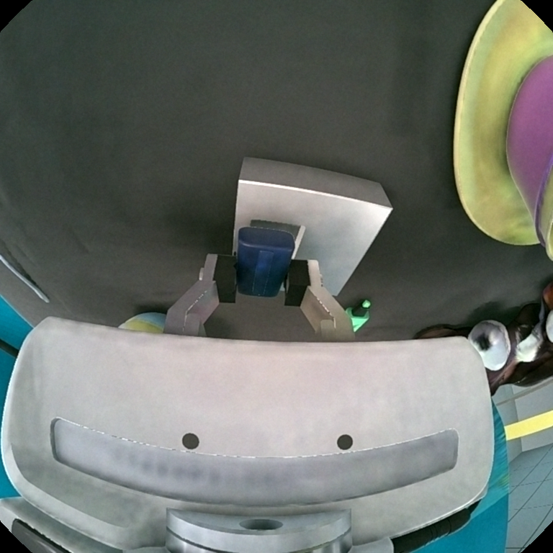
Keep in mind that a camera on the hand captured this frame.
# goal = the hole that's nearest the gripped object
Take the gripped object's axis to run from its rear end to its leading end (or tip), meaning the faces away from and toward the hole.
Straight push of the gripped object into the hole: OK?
No. Tilt the gripped object's rear end 2° further from the camera, pivoting on its leading end. Shift the gripped object 5 mm to the right and 3 mm further from the camera. Then guide it straight in.

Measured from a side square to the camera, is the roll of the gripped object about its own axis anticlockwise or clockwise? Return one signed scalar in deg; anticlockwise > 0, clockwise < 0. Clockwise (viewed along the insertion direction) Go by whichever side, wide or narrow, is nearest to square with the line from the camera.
-5

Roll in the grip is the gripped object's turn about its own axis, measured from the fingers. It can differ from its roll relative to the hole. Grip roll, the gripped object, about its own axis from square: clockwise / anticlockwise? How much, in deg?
3° clockwise

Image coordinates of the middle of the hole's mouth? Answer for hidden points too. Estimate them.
(272, 250)

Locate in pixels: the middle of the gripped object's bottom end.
(261, 255)

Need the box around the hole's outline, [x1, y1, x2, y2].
[244, 218, 306, 275]

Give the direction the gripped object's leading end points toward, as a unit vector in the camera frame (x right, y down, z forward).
[0.00, -0.78, 0.63]

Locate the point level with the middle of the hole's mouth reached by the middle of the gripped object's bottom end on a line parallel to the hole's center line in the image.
(262, 245)
